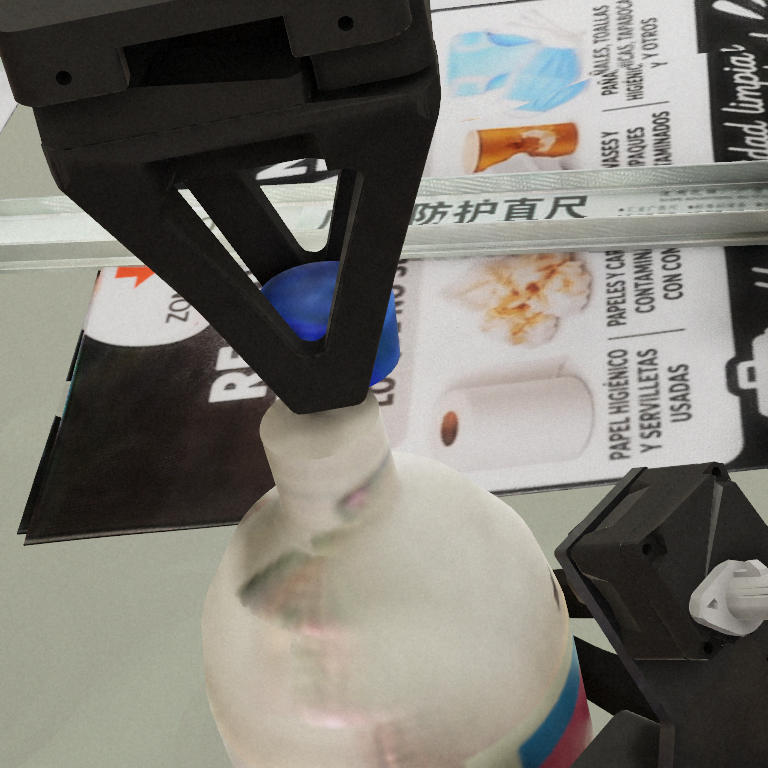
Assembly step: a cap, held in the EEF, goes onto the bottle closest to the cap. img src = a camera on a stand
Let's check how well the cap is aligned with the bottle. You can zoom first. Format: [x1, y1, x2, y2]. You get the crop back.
[250, 240, 530, 520]
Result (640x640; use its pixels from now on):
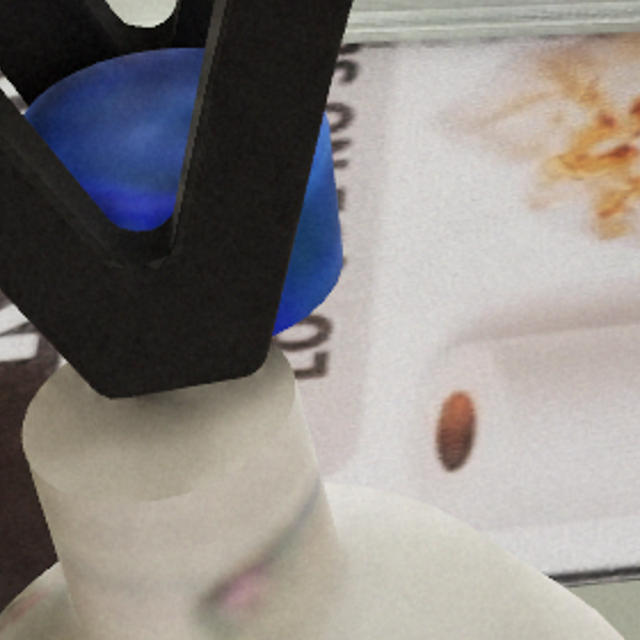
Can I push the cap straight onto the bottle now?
Not yet. Tilt the cap's tail end 7 degrees left and 4 degrees towards the camera, pivoting on its bottom. Shift the cap 5.4 mm left and 11.8 mm towards the camera. Then push it straight on.
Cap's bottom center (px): (182, 270)
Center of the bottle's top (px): (158, 409)
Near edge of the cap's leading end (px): (209, 356)
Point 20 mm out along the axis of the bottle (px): (104, 228)
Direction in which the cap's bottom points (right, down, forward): [0.10, 0.83, 0.55]
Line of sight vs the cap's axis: 58 degrees
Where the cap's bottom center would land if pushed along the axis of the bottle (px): (194, 312)
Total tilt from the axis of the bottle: 8 degrees
